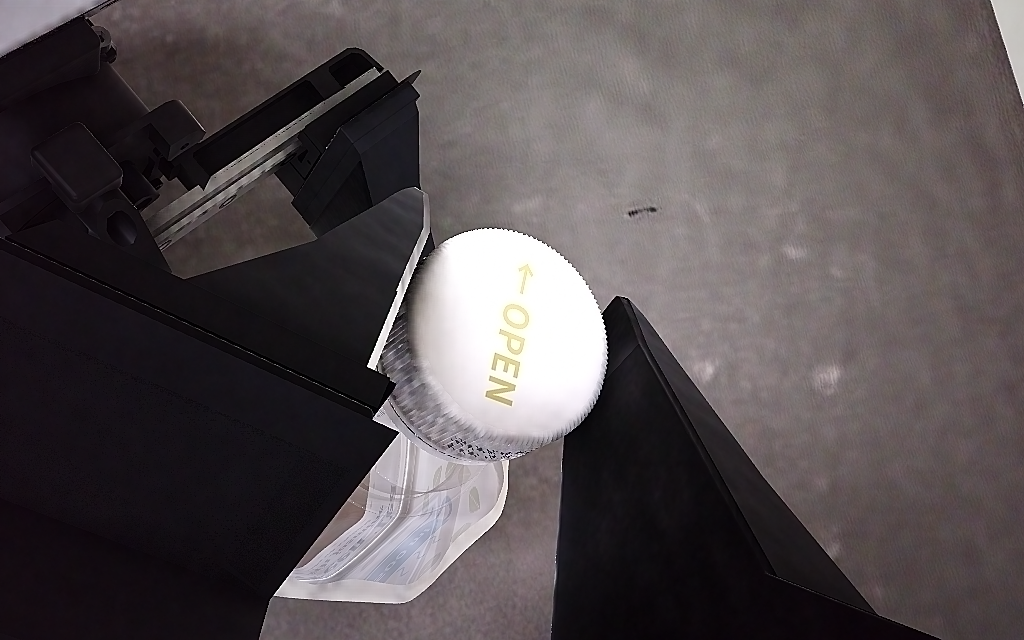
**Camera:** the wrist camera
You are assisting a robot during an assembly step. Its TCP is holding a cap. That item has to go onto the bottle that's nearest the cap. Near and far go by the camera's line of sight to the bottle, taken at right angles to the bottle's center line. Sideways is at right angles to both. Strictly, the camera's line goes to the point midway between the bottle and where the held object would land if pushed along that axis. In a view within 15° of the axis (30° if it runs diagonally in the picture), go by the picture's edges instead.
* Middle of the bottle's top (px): (430,407)
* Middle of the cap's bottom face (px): (466,362)
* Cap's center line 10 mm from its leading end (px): (497,342)
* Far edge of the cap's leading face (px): (545,328)
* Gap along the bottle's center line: 0.5 cm
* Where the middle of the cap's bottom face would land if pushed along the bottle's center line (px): (454,368)
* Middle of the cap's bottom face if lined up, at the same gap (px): (442,402)
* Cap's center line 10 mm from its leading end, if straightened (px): (492,349)

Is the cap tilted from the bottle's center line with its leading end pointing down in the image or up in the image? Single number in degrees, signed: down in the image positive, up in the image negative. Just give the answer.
3

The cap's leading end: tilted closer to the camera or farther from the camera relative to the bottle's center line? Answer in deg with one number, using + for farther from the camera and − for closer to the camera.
-7

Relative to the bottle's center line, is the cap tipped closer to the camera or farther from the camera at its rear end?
Farther

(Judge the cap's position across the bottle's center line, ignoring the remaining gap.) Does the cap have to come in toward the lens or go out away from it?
in

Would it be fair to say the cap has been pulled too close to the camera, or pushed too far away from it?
pushed
